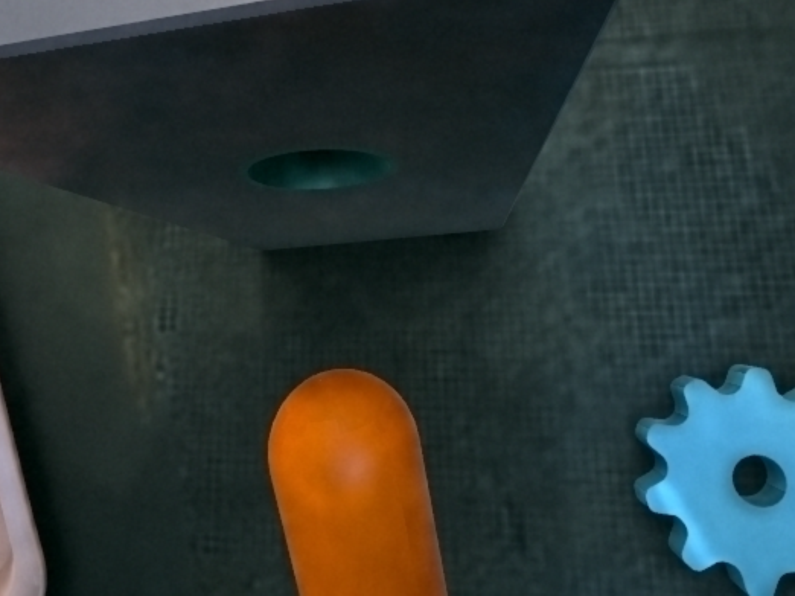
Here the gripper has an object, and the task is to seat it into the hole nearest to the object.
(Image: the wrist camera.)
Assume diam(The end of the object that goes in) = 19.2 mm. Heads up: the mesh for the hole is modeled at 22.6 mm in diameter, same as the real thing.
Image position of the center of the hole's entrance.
[319, 171]
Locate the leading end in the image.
[329, 376]
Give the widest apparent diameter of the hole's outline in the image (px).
143
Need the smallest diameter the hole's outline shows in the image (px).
39
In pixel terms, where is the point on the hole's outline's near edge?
[318, 149]
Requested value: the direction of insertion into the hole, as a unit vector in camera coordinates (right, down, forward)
[-0.07, -0.99, 0.16]
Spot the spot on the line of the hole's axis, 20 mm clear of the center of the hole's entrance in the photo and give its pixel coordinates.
[326, 299]
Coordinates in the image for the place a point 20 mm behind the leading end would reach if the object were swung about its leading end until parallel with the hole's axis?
[339, 555]
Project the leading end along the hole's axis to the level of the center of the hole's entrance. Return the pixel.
[316, 140]
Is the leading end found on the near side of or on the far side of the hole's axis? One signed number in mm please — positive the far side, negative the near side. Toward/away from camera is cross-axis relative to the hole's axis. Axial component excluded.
-16
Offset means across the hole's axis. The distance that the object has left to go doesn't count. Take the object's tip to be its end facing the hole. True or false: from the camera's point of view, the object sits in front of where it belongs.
True
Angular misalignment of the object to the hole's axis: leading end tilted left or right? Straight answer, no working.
Left
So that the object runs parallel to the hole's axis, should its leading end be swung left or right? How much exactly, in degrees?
8° right
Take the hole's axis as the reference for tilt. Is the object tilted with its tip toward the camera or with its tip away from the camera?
It's tilted 20° with its tip toward the camera.
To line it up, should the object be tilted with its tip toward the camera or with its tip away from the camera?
Tilt it 20° with its tip away from the camera.
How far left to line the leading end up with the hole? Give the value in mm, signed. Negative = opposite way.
0
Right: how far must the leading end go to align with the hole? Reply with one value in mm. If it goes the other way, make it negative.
0
